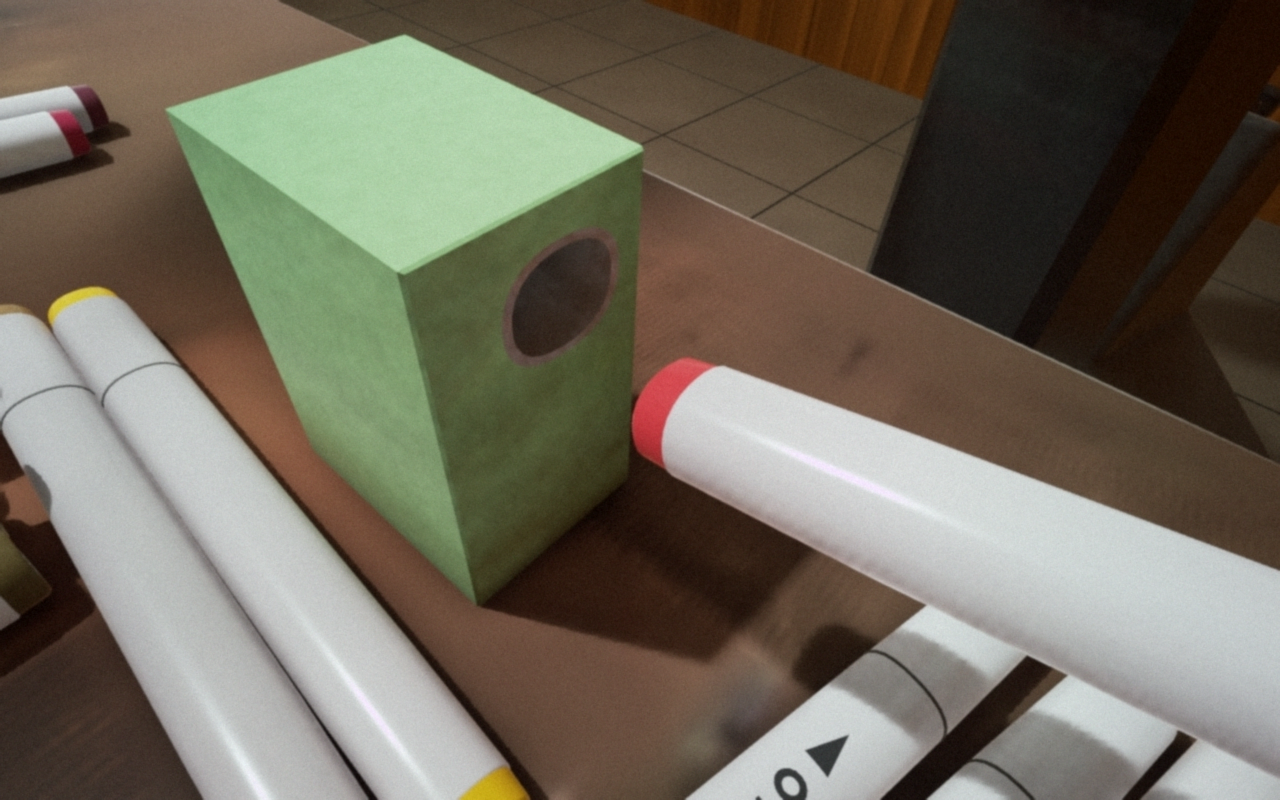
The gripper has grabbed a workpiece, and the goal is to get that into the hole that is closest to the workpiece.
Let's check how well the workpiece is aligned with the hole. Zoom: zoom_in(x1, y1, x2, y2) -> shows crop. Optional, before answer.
zoom_in(270, 50, 1020, 800)
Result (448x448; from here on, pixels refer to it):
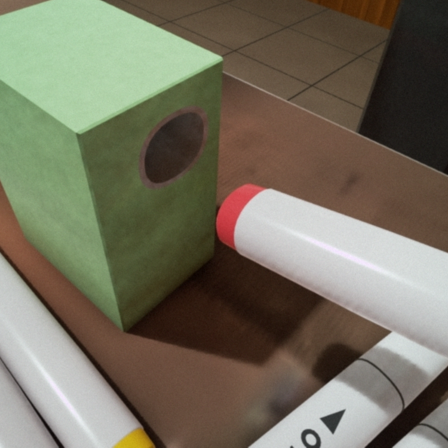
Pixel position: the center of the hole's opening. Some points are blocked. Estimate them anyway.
[175, 148]
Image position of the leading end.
[235, 212]
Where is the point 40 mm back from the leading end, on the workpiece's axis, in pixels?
[423, 293]
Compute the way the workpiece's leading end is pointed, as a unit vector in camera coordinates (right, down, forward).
[-0.77, -0.34, 0.54]
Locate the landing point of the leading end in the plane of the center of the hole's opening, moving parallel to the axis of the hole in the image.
[167, 167]
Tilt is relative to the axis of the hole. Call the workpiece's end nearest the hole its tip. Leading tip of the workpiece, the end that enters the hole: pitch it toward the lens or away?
Toward the lens
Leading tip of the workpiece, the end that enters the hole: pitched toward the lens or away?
Away
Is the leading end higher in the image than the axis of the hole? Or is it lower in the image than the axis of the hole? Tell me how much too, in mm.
lower, 4.8 mm
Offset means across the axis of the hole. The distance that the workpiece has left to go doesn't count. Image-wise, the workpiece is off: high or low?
Low
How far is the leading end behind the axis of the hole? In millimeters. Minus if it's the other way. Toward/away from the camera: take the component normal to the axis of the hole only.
1.3
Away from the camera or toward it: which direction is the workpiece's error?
Away from the camera.
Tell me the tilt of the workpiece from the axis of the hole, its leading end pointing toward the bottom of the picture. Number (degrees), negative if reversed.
9
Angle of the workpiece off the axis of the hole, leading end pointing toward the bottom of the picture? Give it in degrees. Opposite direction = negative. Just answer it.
9
